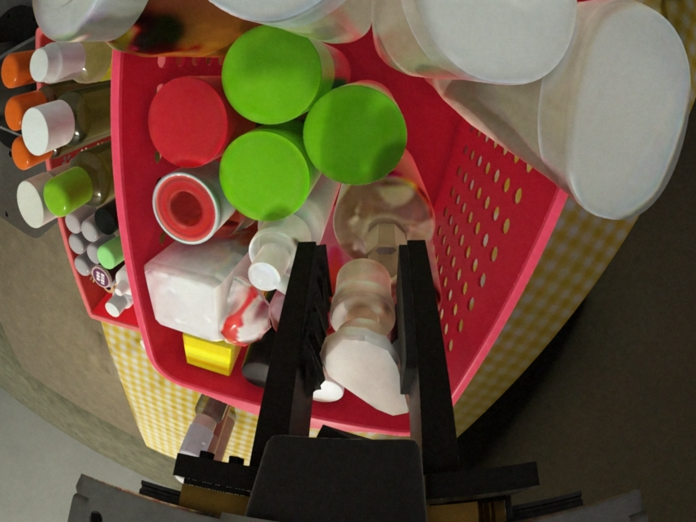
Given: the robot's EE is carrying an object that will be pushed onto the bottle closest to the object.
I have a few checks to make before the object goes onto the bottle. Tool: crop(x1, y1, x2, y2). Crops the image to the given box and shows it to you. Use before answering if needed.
crop(280, 190, 490, 400)
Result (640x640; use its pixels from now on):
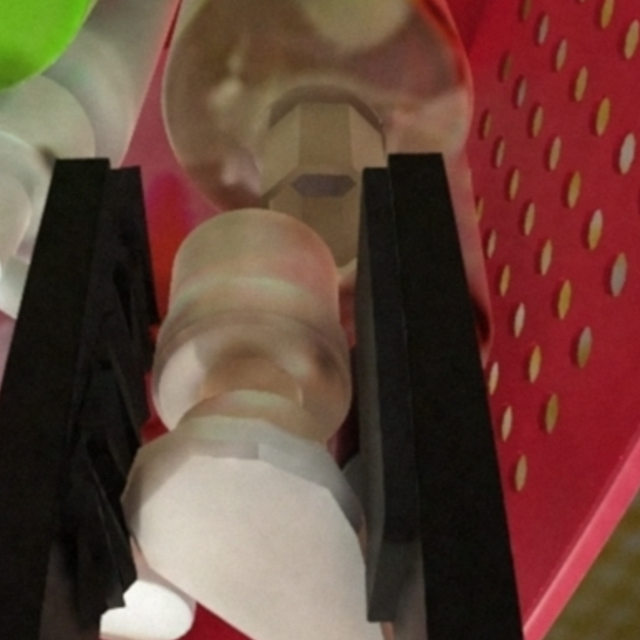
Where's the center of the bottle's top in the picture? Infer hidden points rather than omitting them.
(323, 222)
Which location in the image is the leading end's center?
(254, 279)
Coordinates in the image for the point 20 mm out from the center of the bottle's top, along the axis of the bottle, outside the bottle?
(323, 301)
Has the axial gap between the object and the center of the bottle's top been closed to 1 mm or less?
no
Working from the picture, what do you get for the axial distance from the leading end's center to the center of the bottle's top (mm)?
7.7 mm
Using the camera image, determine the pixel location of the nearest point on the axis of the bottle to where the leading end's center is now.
(323, 251)
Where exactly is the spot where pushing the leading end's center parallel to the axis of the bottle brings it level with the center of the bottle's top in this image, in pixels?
(257, 250)
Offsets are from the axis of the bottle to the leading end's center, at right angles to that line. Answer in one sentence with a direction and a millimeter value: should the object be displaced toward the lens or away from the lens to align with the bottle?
It should be displaced 5.5 mm toward the lens.
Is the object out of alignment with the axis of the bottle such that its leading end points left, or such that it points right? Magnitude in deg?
left, 1 deg
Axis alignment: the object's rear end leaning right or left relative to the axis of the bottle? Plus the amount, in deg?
right, 1 deg
